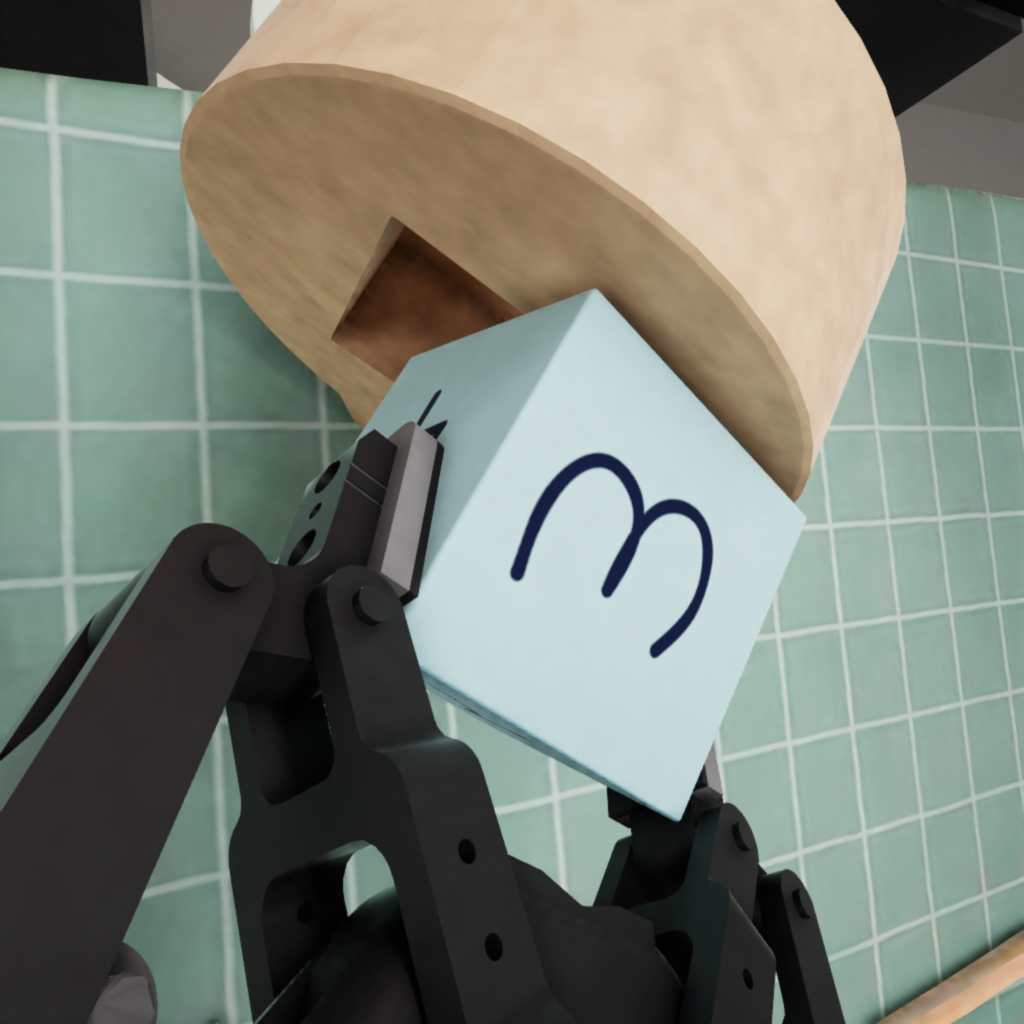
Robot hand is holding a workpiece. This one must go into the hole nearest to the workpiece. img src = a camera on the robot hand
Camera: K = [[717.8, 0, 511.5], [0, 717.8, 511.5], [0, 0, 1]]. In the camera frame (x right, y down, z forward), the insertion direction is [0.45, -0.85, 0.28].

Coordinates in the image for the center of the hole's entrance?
x=479, y=377
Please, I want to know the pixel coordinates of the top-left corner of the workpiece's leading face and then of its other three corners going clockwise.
x=411, y=355, x=596, y=284, x=809, y=517, x=592, y=511
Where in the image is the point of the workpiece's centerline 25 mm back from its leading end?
x=543, y=523
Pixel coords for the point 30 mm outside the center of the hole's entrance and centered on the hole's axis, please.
x=419, y=481
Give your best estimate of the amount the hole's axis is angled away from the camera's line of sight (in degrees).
65
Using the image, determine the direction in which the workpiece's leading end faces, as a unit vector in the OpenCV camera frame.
[0.47, -0.83, 0.29]
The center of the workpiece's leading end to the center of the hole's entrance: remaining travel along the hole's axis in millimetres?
3.4 mm
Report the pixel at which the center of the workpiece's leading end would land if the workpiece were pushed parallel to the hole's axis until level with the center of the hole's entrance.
x=600, y=417
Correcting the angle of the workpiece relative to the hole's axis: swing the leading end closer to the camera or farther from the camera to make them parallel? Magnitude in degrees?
0 degrees
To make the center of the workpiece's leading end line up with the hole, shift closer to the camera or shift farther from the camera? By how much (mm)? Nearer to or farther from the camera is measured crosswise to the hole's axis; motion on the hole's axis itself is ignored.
12.6 mm farther
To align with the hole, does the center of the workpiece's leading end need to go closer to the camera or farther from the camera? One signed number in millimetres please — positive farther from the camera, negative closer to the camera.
12.6
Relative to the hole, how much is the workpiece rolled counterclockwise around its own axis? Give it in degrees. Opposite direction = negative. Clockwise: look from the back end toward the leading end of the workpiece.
-12
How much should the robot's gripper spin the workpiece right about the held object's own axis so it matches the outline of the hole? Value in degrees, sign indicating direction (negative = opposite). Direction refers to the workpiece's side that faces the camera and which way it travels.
-12
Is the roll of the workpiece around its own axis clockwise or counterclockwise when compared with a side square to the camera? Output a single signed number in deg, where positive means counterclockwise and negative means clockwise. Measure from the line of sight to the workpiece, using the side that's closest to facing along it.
-32
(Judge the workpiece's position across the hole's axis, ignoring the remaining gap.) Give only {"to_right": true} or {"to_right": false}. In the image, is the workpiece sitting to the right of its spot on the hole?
{"to_right": true}
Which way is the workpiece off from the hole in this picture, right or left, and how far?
Right, 29.1 mm
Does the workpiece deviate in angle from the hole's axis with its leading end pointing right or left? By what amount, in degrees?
1 degree right
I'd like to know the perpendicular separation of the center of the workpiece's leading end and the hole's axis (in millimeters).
31.7
